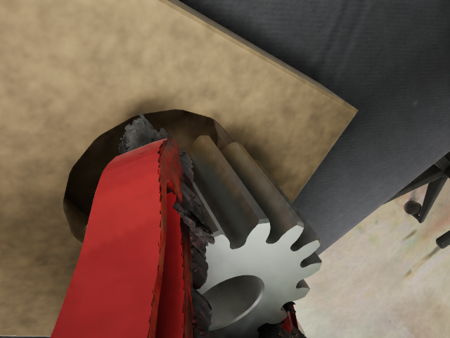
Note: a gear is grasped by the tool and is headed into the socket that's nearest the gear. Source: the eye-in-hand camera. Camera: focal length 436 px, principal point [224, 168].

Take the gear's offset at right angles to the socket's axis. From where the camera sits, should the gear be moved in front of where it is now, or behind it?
in front
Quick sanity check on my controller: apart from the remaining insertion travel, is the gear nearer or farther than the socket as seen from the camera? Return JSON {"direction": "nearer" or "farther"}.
{"direction": "farther"}
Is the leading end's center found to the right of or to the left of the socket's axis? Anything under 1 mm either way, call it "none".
right
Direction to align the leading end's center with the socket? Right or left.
left
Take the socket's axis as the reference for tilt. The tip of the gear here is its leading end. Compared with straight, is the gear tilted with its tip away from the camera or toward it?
It's tilted with its tip toward the camera.
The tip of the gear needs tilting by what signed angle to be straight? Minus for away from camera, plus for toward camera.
-4.3°
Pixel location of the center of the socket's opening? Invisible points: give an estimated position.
[159, 192]
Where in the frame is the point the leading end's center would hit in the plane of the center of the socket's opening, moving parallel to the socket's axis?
[170, 194]
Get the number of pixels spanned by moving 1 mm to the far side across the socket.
3.2
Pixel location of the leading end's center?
[180, 213]
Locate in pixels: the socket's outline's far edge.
[189, 246]
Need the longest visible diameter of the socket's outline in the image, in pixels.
187
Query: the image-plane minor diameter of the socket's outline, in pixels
139
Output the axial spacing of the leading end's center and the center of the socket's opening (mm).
7
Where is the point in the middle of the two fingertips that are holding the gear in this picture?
[203, 211]
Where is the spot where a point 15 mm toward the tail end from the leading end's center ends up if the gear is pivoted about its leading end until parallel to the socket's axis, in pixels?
[205, 259]
